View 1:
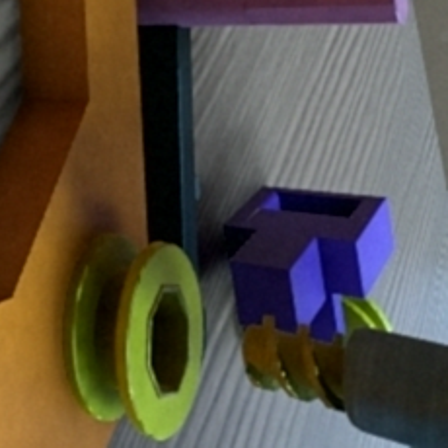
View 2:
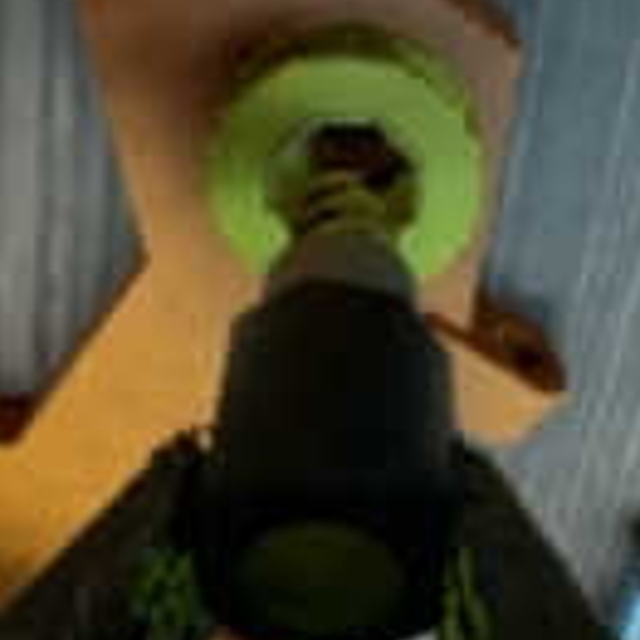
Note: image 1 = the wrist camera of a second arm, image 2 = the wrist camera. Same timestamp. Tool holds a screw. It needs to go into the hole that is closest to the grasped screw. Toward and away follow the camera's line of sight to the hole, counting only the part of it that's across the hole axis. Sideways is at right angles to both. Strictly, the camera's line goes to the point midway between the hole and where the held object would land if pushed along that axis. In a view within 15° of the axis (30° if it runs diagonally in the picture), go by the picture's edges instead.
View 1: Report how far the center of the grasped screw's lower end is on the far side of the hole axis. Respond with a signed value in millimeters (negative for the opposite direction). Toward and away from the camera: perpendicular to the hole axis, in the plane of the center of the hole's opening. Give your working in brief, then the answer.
View 1: leading end at (249, 347), hole at (170, 340)
View 2: leading end at (345, 214), hole at (343, 188)
Let g be the gap along the axis, d the offset away from view 1's camera, and s the offset downward in view 1
s ≈ -2.1 mm
In view 1 it looks 11.7 mm out along the axis: 0.94 g + 0.34 d = 11.7
In view 2 it looks 0.5 mm across the axis (right is positive): 0.76 d + 0.65 s = 0.5
Solving: g = 11.6 mm, d = 2.5 mm
So: 2.5

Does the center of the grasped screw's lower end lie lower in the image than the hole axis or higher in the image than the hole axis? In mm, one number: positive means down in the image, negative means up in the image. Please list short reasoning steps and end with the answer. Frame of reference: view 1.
Leading end at (249, 347), hole at (170, 340)
Gap along the axis ≈ 11.6 mm
Pushed straight in, it lands at (176, 329)
Its miss has a component of 11.8 px up in the image
Scale that way ≈ 5.71 px/mm
Offset = 11.8 / 5.71 = 2.1 mm
So: -2.1
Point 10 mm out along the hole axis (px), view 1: (233, 356)
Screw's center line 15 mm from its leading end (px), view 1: (358, 376)
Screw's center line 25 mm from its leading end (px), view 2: (336, 353)
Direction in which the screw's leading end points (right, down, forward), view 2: [0.03, -0.54, 0.84]
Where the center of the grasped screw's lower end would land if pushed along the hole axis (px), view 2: (349, 165)
